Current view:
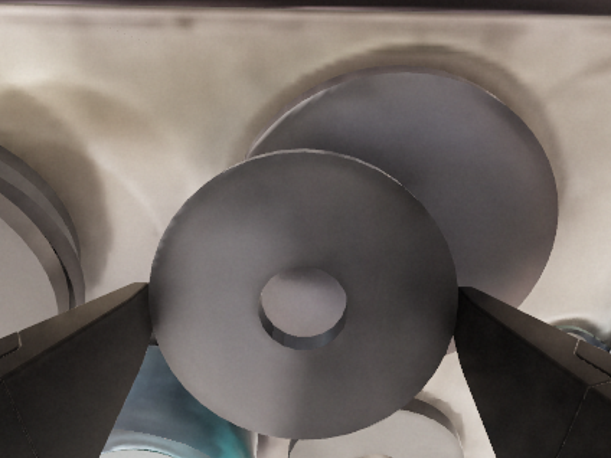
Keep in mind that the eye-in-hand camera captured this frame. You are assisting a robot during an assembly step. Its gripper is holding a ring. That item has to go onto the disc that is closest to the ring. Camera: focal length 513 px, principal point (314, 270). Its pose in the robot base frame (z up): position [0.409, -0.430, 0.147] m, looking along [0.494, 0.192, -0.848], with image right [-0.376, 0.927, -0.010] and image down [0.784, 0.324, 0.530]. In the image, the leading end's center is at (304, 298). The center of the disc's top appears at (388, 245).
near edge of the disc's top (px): (380, 72)
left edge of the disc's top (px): (227, 260)
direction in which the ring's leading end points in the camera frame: [0.00, -0.31, 0.95]
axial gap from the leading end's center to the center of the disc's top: 0.0296 m
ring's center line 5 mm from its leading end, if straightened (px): (303, 309)
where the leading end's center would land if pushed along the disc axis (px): (306, 241)

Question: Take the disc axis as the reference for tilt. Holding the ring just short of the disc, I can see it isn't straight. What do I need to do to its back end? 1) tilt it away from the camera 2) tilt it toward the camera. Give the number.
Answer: 1

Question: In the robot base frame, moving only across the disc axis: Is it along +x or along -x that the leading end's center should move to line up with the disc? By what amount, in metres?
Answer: 0.0085 m -x

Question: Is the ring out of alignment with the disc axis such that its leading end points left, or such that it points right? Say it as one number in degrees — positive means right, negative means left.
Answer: -2

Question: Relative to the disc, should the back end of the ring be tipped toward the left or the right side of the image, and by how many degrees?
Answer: Toward the left side, 2 degrees

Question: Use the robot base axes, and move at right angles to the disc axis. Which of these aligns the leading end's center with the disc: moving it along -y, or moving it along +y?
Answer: +y

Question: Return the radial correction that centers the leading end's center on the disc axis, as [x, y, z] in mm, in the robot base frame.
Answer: [-8.5, 23.5, 0.0]

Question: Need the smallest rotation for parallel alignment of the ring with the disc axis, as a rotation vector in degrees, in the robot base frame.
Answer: [-5, 13, 0]

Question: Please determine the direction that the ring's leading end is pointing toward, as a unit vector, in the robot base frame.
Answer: [0.22, 0.08, -0.97]

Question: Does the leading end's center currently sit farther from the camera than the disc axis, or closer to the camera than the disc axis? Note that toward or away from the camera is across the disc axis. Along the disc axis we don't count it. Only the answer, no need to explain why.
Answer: closer

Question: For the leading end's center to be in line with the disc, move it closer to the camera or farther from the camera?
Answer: farther
